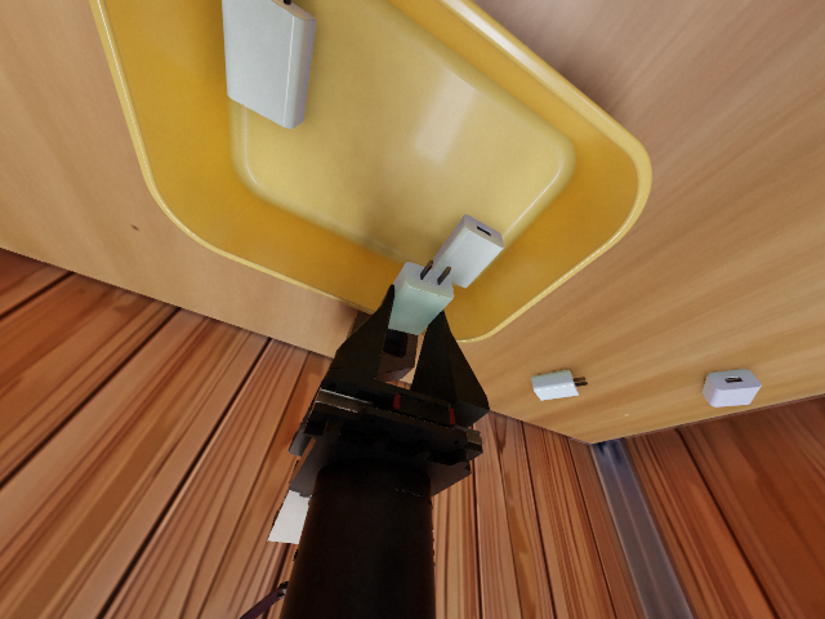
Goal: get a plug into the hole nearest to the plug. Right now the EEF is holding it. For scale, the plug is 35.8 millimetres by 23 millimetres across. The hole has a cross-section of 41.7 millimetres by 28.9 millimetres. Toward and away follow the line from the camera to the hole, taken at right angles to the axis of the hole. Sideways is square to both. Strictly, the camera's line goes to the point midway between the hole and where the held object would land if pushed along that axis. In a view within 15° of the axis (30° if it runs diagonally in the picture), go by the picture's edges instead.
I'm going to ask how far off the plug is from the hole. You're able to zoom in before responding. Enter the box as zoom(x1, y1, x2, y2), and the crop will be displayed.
zoom(290, 220, 470, 400)
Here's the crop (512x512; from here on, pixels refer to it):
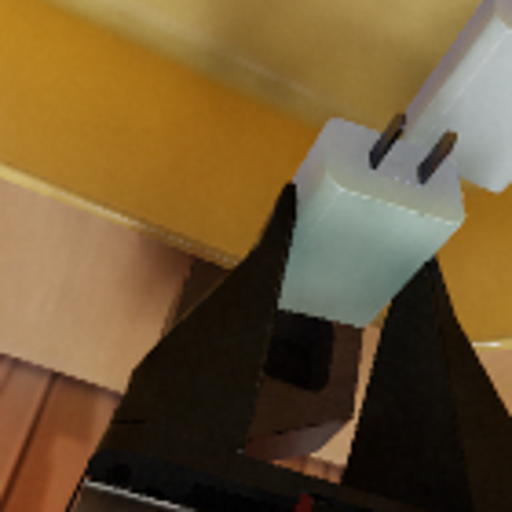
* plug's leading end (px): (313, 281)
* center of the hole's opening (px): (272, 336)
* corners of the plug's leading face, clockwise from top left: (254, 232), (368, 263), (372, 330), (249, 302)
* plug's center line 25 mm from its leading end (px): (353, 228)
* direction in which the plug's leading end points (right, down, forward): [-0.44, 0.56, 0.70]
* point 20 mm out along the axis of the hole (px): (297, 303)
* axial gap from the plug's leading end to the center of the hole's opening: 3.72 cm
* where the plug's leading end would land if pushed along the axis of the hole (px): (264, 346)
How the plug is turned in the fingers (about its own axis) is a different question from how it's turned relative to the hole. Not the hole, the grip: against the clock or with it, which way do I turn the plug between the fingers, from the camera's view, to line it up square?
with
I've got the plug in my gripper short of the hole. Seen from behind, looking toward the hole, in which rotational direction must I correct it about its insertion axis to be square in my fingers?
Clockwise
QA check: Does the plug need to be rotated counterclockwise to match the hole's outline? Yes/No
No
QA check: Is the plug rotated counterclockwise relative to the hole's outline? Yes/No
Yes
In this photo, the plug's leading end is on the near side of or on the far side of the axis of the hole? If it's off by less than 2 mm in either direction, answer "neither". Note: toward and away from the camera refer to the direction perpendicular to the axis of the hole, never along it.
near side
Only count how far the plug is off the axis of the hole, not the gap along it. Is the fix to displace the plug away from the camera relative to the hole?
Yes
